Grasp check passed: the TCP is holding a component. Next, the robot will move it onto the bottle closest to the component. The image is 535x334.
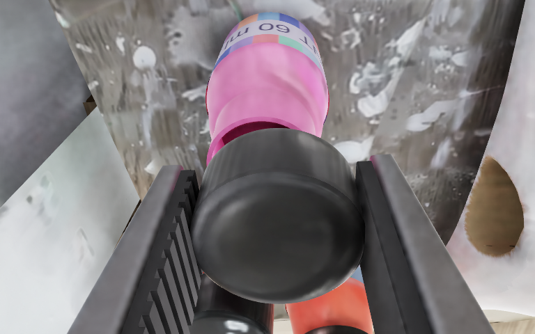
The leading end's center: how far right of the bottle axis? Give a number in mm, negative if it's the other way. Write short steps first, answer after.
Leading end at (278, 195), bottle at (262, 167)
Gap along the axis ≈ 9.3 mm
Pushed straight on, it lands at (278, 173)
Its miss has a component of 16.2 px right
Scale that way ≈ 4.0 px/mm
Offset = 16.2 / 4.0 = 4.0 mm
=> 4.0
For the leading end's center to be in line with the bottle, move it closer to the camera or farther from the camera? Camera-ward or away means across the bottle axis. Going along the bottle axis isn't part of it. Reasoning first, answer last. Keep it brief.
Leading end at (278, 195), bottle at (262, 167)
Gap along the axis ≈ 9.3 mm
Pushed straight on, it lands at (278, 173)
Its miss has a component of 5.1 px farther from the camera
Scale that way ≈ 3.33 px/mm
Offset = 5.1 / 3.33 = 1.5 mm
=> closer
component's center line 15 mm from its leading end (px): (277, 240)
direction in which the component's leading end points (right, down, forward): [0.03, -0.54, 0.84]
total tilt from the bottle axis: 1 degree
